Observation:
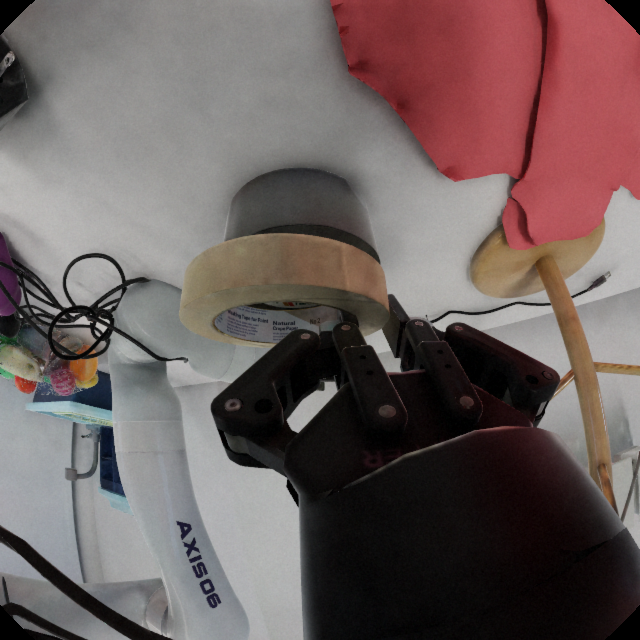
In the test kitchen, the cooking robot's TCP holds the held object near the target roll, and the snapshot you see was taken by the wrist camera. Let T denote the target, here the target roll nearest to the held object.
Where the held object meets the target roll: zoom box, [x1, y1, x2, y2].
[30, 50, 420, 440]
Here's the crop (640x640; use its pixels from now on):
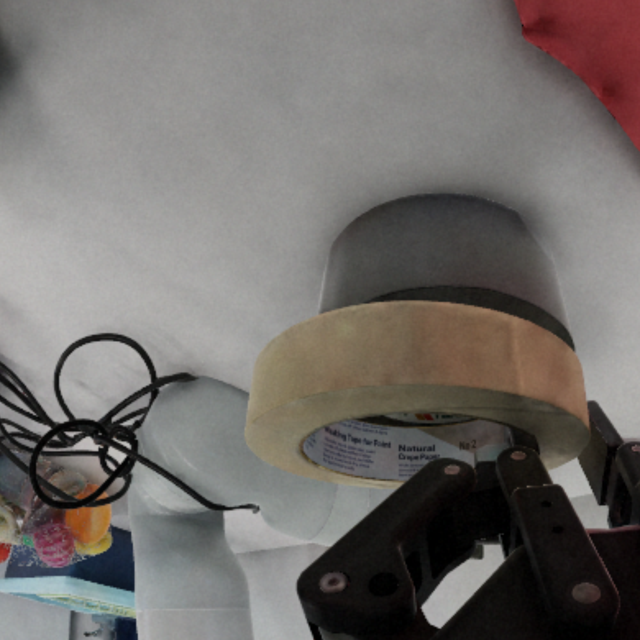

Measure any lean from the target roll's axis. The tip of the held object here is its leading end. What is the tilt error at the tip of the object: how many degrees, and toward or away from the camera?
8.5° toward the camera

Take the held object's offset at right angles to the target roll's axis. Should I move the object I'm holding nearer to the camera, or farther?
I should move it farther.

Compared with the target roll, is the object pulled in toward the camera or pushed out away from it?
Pulled in

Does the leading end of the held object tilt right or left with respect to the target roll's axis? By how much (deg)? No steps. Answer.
Right, 1.1 degrees

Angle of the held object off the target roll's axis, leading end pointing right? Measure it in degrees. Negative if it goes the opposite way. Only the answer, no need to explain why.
1.1

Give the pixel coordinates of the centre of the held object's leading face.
x=418, y=389

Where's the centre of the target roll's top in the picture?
x=443, y=379

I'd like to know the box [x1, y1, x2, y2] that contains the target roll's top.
[309, 287, 575, 438]

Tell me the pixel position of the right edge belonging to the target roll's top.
x=573, y=377

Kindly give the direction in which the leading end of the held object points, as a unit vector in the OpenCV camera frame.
[-0.04, -0.96, 0.29]

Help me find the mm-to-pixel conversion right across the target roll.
2.6

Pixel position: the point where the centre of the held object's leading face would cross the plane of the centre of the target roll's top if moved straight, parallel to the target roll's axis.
x=417, y=366

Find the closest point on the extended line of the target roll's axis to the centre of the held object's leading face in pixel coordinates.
x=444, y=401

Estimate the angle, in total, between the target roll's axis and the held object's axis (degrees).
8.5 degrees
